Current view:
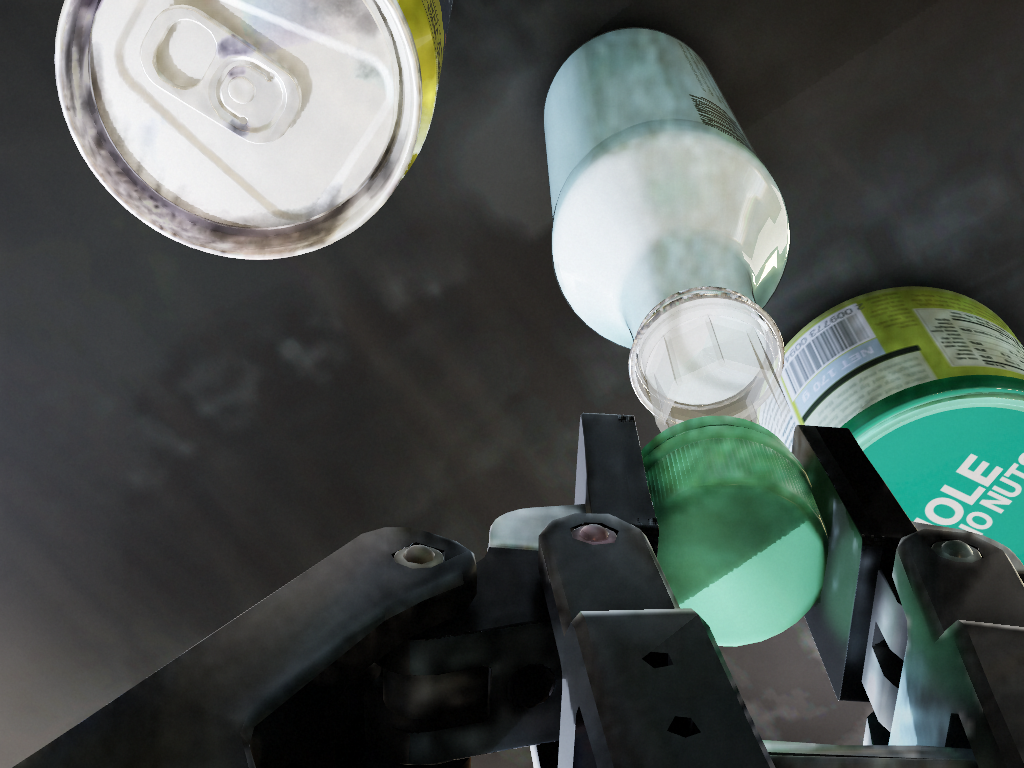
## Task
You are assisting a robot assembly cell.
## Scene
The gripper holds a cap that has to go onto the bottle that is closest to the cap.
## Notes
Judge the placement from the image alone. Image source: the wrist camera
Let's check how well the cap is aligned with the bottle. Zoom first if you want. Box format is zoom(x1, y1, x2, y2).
zoom(470, 210, 910, 650)
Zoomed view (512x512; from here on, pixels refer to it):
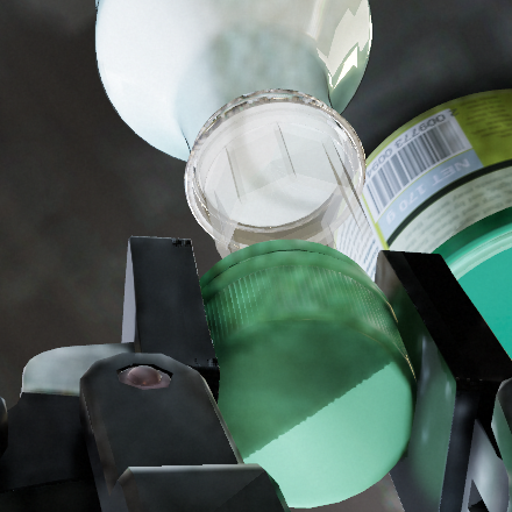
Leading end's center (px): (281, 331)
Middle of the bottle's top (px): (294, 241)
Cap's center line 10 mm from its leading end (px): (293, 374)
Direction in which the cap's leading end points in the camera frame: [0.02, -0.40, 0.92]
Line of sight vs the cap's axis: 30°
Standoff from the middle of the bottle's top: 22.1 mm
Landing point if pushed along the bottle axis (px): (256, 236)

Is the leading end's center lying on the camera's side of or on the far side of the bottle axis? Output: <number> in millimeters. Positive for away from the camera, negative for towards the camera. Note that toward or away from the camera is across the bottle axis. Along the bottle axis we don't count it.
-2.3

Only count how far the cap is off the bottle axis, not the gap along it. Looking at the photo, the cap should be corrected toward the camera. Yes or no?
No

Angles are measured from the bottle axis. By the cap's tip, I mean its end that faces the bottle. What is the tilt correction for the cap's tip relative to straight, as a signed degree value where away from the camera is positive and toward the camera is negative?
-7°

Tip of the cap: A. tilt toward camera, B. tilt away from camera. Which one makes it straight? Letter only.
A
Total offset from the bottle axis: 5.2 mm
